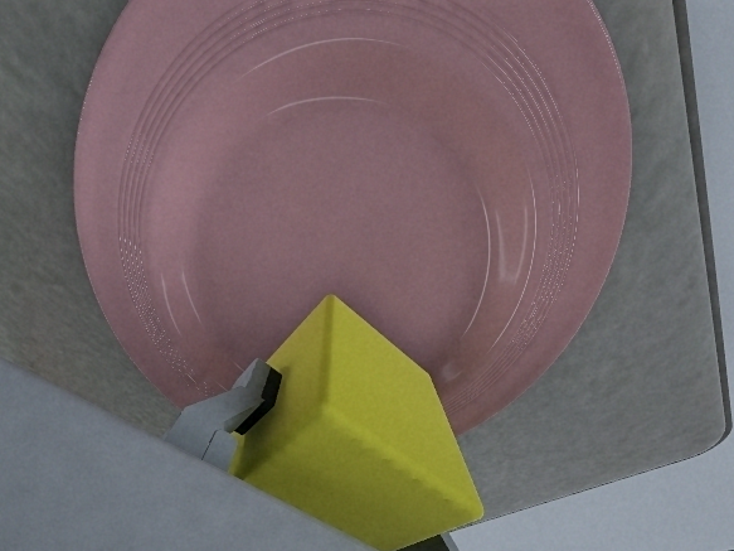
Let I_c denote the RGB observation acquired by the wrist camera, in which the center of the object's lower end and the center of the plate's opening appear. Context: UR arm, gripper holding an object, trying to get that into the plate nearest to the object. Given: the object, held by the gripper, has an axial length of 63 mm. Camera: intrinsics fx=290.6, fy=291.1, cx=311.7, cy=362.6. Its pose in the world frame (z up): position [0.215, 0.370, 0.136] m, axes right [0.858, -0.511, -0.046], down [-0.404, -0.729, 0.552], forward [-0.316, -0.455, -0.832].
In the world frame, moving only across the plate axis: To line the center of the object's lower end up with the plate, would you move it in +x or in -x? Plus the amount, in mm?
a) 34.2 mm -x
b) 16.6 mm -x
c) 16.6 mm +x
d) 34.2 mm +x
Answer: c
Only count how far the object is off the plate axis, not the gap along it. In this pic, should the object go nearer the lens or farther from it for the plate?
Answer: Nearer
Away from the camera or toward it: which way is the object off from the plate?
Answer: away
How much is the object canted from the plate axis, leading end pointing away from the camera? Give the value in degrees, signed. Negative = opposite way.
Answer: -1
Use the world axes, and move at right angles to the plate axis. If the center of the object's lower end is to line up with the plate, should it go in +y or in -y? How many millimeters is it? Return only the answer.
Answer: +y, 30.3 mm
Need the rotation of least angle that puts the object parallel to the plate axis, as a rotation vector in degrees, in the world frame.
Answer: [0, 3, 0]
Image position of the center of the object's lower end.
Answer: (335, 377)
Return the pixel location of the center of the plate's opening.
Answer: (335, 304)
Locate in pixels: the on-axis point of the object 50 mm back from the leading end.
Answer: (332, 474)
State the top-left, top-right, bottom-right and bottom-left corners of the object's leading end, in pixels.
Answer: (330, 290), (430, 374), (338, 438), (247, 381)
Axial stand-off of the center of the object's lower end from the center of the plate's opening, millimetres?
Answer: 3.1 mm
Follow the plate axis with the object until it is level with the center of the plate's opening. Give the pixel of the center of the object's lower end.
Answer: (335, 373)
